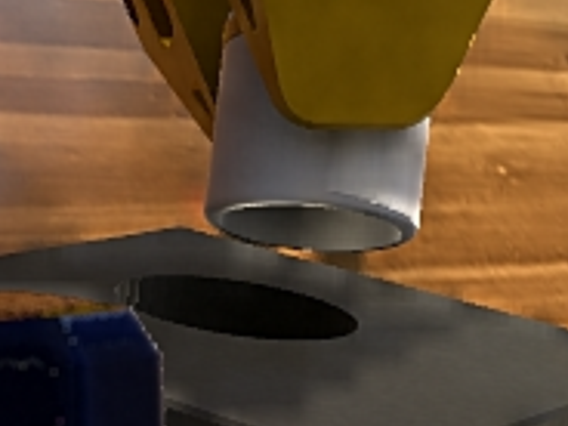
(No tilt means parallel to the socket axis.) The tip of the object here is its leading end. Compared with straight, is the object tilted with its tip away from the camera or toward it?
It's tilted with its tip toward the camera.
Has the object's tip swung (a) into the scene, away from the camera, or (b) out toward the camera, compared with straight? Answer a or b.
b
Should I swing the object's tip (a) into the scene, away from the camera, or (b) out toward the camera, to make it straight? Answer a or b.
a
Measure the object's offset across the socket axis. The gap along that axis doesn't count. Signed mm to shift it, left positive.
6.0 mm
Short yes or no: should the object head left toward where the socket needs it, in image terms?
Yes
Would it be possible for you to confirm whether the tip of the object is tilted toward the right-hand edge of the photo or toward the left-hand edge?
It is tilted toward the right-hand edge.
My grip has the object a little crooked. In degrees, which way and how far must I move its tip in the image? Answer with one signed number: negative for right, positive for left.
3°
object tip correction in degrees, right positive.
-3
